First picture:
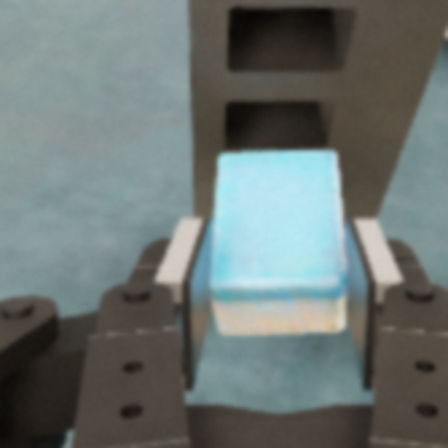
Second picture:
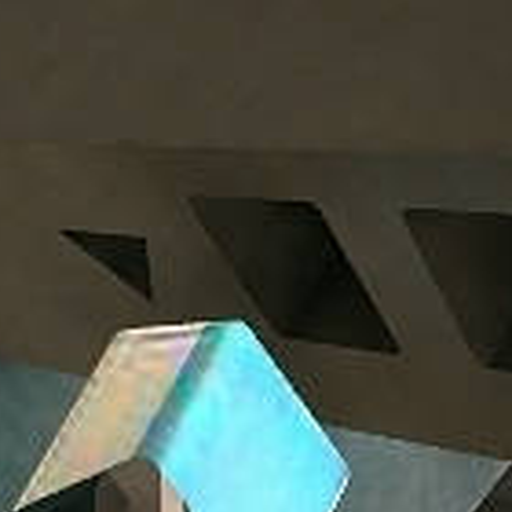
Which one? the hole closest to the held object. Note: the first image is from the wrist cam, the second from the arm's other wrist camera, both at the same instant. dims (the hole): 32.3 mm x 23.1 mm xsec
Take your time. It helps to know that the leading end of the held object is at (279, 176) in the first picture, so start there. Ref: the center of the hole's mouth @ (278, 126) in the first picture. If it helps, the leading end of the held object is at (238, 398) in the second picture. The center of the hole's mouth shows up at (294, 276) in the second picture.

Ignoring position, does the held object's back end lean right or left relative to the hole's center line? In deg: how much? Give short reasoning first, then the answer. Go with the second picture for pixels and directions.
Leading end at (238, 398)
10 mm back along its center line: (206, 456)
If it were straight, that would be at (202, 459)
The difference has a component of 2.1 px right
At about 7.46 px/mm, that's 2.1 / 7.46 = 0.3 mm
Its back end leans asin(0.3 / 10) = 2° that way, so its leading end points left
Answer: Right, 2°

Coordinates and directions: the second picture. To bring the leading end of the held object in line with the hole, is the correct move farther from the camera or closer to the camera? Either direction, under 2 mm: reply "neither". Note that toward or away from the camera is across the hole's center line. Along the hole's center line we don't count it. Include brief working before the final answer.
The second picture: leading end at (238, 398), hole at (294, 276)
The first picture: leading end at (279, 176), hole at (278, 126)
Let g be the gap along the axis, d the offset away from the second picture's camera, and s the offset to the right in the second picture
s ≈ 1.7 mm
In the second picture it looks 17.1 mm out along the axis: 0.89 g + 0.46 d = 17.1
In the first picture it looks -1.3 mm across the axis (right is positive): 0.63 d + 0.78 s = -1.3
Solving: g = 21.4 mm, d = -4.2 mm
Answer: Farther

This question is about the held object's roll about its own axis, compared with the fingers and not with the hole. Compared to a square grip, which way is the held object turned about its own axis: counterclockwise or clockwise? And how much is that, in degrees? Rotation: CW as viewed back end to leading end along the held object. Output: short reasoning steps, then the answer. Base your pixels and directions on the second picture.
Across its leading end, its midline runs from (178, 318) to (292, 469)
Square in the fingers, that would run from (182, 318) to (288, 469)
So it's rolled about 3° counterclockwise
Answer: Counterclockwise, 3°

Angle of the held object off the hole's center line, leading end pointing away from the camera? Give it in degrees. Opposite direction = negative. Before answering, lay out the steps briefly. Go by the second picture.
If it were straight, the held object would be seen about 68° from end-on
It's seen about 60° from end-on
Its back end leans 68 - 60 = 8° closer to the camera, so its leading end points farther from the camera
Answer: +8

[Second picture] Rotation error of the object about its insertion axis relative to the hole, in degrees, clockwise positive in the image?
-7

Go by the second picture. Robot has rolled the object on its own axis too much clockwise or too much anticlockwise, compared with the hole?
anticlockwise
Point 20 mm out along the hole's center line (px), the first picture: (284, 180)
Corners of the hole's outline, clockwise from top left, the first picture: (225, 101), (336, 100), (325, 148), (224, 149)
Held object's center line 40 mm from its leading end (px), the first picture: (279, 303)
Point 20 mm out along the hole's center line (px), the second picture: (226, 393)
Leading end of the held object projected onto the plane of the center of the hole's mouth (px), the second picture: (313, 270)
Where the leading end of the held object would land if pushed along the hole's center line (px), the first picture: (273, 117)
